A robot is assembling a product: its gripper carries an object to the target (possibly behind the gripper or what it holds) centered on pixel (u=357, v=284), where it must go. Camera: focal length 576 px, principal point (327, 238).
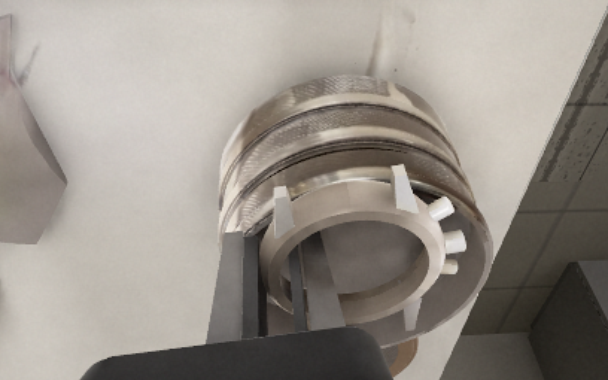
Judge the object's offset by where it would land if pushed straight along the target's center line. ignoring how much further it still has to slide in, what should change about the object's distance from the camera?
make it farther
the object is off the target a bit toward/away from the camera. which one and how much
toward, 18 mm
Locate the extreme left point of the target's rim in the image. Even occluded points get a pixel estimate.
(231, 306)
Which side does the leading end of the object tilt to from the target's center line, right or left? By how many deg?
0.5° left
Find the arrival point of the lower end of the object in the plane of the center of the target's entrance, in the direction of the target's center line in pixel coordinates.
(348, 238)
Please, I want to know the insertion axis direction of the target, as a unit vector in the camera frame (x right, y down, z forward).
[-0.11, -0.74, 0.66]
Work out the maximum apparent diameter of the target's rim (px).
259
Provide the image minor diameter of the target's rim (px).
155
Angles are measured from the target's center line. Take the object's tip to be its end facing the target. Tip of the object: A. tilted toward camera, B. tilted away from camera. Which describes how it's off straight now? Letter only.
B
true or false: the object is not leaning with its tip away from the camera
false
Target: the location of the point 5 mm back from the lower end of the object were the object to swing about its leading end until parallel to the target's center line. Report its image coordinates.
(352, 260)
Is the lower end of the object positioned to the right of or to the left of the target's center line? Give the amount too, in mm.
0 mm
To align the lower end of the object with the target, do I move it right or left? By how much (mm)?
0 mm
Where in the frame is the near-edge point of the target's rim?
(341, 194)
